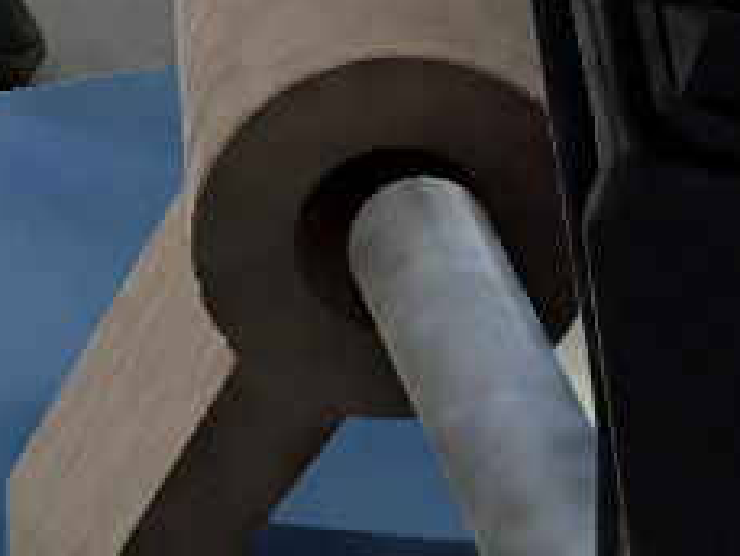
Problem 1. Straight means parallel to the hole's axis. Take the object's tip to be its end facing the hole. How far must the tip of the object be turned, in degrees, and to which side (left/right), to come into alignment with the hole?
7 degrees, right
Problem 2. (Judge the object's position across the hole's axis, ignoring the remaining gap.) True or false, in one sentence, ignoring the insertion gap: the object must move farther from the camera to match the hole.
True, it must move farther from the camera.
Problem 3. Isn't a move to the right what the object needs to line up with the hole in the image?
No
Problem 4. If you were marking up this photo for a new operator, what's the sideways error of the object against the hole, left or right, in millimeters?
Right, 2 mm
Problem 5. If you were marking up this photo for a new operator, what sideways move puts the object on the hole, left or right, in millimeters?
Left, 2 mm
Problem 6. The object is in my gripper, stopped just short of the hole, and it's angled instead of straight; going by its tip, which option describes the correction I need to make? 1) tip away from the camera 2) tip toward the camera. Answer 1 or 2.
2
